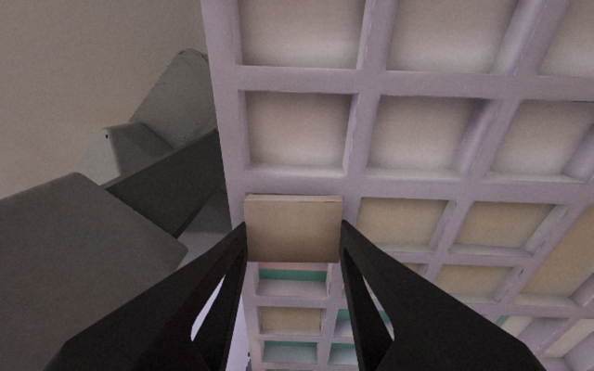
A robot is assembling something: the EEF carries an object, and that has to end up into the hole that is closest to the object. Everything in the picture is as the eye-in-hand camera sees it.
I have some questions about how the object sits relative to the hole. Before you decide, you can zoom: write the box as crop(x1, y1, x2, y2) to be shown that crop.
crop(190, 130, 360, 300)
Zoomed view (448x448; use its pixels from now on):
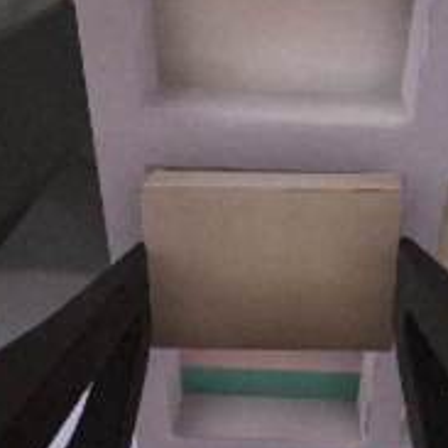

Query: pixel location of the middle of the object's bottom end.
(273, 251)

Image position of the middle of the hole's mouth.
(273, 246)

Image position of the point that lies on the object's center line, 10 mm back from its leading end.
(271, 273)

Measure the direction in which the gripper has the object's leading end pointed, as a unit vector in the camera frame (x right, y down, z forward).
[0.01, -0.26, 0.97]

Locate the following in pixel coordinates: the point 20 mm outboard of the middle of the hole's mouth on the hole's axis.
(270, 307)

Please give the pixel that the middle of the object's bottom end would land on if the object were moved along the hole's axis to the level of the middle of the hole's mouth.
(273, 237)

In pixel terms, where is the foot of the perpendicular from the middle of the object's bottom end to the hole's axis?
(273, 260)

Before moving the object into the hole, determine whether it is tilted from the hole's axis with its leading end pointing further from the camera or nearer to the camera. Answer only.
further

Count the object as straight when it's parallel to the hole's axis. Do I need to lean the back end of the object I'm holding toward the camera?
No.

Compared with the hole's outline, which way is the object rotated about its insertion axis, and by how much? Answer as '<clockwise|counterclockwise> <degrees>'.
counterclockwise 2

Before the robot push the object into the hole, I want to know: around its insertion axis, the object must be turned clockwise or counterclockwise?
Clockwise

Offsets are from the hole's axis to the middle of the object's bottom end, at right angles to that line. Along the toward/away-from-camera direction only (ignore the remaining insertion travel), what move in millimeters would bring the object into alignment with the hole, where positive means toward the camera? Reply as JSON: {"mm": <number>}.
{"mm": -2.5}

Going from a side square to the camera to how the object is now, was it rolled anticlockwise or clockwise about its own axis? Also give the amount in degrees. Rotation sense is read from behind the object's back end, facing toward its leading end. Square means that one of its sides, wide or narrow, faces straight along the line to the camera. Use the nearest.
anticlockwise, 3°

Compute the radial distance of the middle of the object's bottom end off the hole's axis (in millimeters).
2.5 mm
